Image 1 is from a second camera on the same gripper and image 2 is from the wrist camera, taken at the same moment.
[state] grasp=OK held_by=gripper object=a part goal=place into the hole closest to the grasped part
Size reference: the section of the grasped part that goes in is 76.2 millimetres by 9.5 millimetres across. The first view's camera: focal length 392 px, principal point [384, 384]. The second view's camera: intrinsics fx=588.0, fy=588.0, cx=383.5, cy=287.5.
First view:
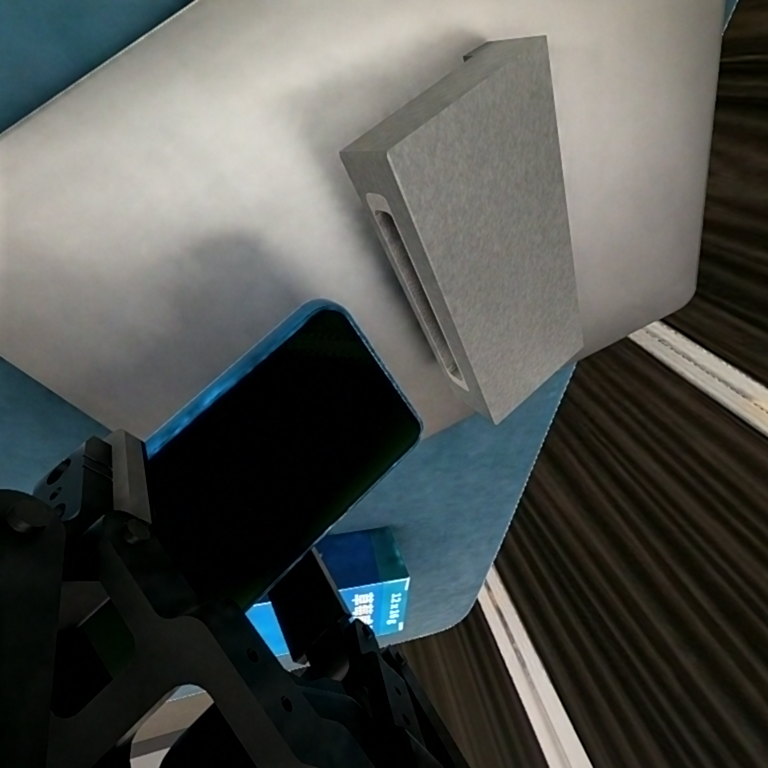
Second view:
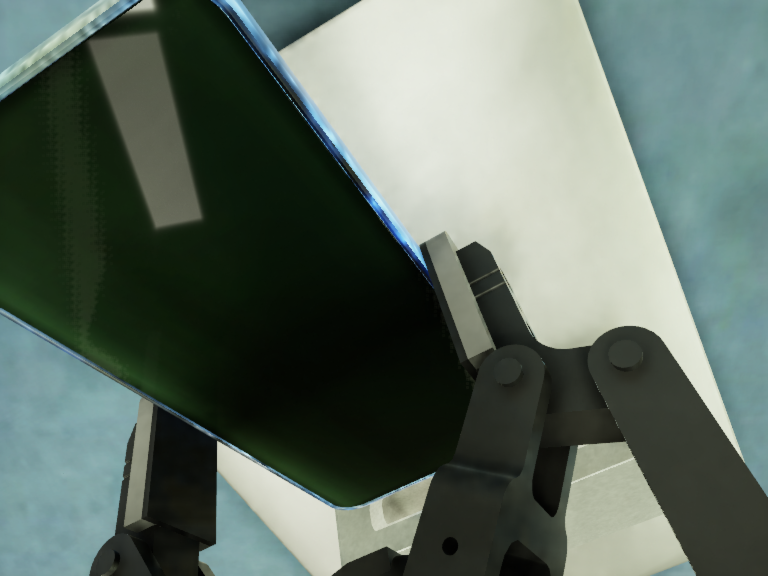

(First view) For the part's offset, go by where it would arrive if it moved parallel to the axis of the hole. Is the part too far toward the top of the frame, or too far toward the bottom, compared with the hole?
Too far toward the bottom

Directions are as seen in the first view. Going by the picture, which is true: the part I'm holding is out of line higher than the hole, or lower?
lower

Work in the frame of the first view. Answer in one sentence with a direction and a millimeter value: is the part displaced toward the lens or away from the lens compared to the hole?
It is displaced 1 mm toward the lens.

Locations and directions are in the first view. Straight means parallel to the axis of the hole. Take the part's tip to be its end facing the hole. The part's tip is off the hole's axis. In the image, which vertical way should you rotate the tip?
Down
